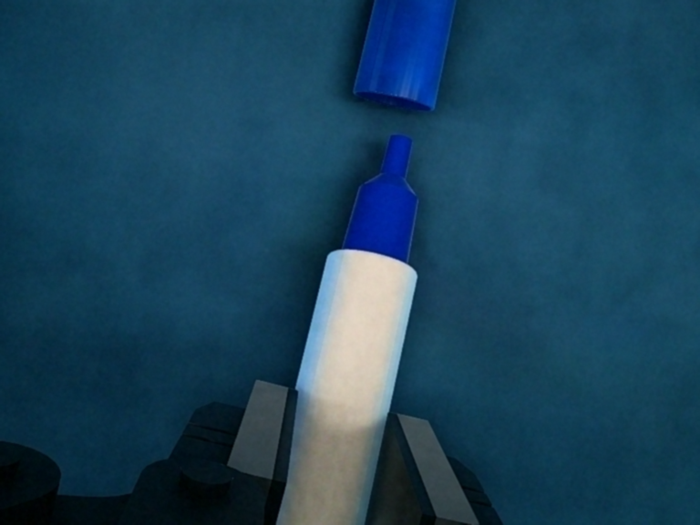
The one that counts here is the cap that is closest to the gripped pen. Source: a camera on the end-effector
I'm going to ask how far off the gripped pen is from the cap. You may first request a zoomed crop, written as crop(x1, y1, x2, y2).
crop(310, 70, 580, 340)
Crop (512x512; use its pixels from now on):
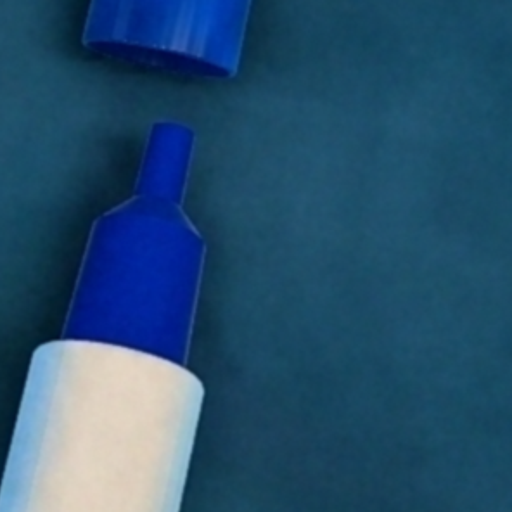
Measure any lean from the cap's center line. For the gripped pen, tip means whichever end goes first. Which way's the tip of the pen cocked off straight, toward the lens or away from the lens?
Away
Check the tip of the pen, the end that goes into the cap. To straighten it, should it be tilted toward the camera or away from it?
Toward the camera
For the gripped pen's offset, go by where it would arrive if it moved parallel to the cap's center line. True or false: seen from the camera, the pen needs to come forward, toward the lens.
False
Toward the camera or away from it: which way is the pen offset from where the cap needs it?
Toward
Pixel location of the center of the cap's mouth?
(158, 59)
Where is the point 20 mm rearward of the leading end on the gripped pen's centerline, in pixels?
(124, 344)
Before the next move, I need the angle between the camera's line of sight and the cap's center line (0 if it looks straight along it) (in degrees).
83 degrees
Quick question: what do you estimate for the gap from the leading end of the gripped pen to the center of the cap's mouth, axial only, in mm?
6.3 mm
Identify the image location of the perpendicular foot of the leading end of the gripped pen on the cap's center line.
(143, 128)
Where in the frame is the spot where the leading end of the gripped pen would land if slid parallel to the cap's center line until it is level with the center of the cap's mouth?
(188, 62)
